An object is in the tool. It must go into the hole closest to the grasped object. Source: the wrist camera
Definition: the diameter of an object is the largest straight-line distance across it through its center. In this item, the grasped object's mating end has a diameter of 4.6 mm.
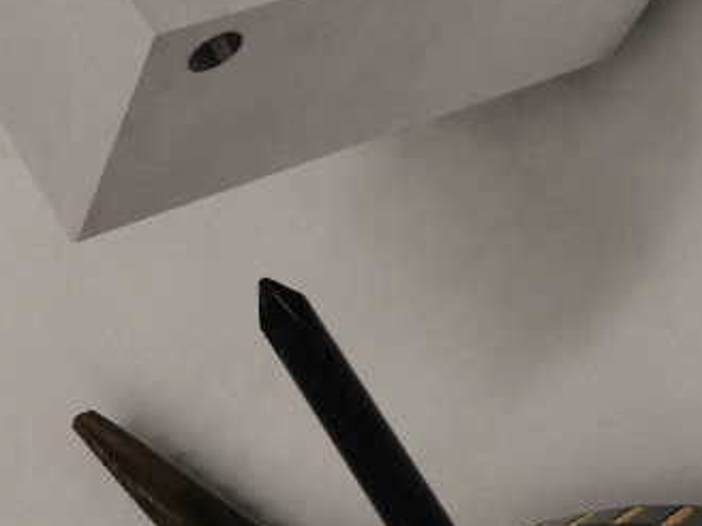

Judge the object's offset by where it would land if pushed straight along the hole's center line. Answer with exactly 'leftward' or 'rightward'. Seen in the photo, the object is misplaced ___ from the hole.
leftward
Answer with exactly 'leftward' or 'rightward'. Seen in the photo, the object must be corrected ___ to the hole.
rightward
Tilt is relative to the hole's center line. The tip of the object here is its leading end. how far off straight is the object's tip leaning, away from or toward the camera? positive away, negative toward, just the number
+15°
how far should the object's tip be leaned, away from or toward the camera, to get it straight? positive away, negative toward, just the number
-15°
